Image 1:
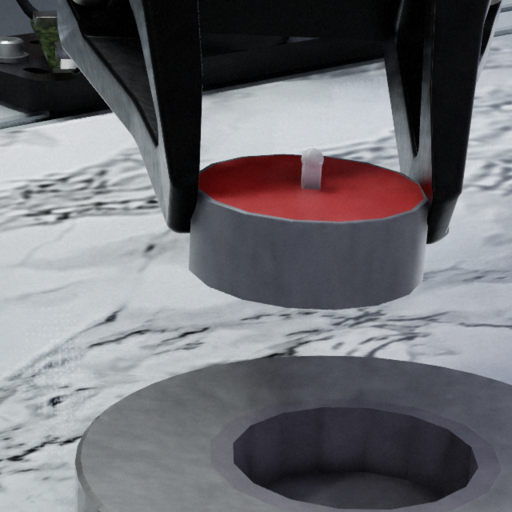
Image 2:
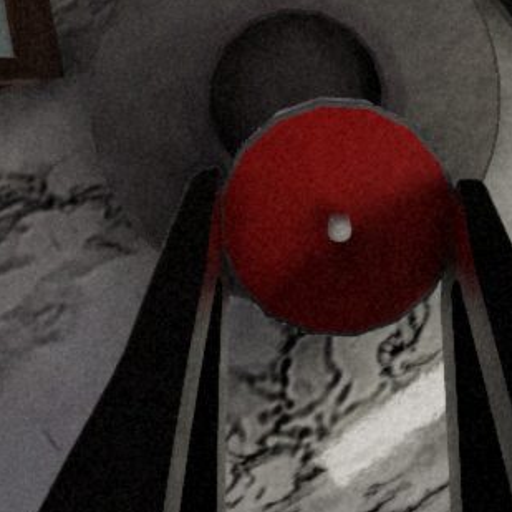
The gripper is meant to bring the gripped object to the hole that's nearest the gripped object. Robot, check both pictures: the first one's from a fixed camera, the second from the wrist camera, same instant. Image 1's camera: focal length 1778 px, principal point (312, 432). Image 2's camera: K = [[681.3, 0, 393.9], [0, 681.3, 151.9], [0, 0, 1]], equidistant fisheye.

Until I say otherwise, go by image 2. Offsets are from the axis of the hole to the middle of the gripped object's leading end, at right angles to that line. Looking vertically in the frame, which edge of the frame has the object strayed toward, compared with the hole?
The bottom edge

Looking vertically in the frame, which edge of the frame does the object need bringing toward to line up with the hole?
The top edge

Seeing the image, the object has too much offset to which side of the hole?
The right
